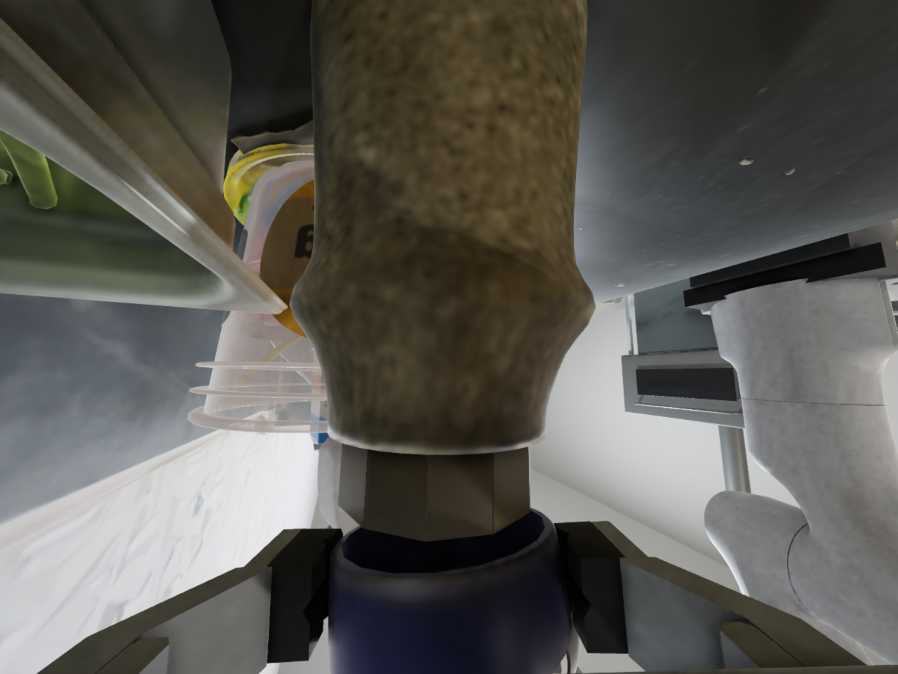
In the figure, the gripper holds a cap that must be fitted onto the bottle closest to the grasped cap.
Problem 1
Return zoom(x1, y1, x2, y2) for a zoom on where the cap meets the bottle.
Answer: zoom(250, 264, 660, 674)
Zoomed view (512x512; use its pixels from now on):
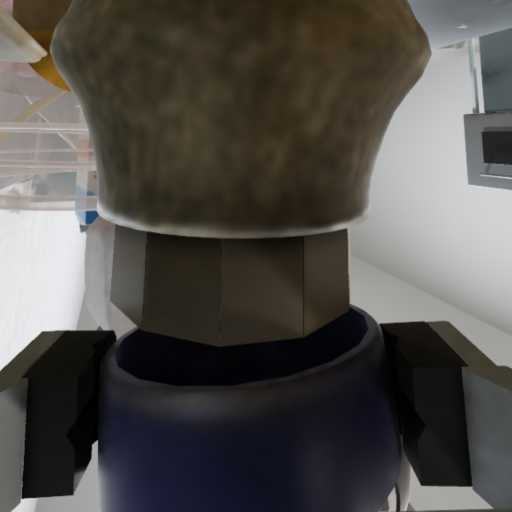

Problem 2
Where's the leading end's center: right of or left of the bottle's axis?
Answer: right

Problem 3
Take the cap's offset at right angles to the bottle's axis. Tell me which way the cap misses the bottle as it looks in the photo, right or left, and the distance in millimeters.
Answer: Right, 2.3 millimeters

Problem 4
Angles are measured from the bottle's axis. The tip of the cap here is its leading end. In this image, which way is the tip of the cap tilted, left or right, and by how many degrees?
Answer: Left, 6.2 degrees

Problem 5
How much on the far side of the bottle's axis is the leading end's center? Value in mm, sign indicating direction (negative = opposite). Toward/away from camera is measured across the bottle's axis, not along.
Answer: 0.1

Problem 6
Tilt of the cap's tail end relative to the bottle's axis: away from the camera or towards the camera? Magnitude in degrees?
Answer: towards, 11.3 deg
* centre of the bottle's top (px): (234, 278)
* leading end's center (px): (243, 327)
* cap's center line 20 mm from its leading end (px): (252, 445)
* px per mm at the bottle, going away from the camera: 1.8
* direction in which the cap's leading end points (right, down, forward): [-0.09, -0.94, 0.33]
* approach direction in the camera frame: [0.02, -0.99, 0.14]
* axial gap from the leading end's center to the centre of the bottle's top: 10.0 mm
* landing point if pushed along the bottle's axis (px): (244, 278)
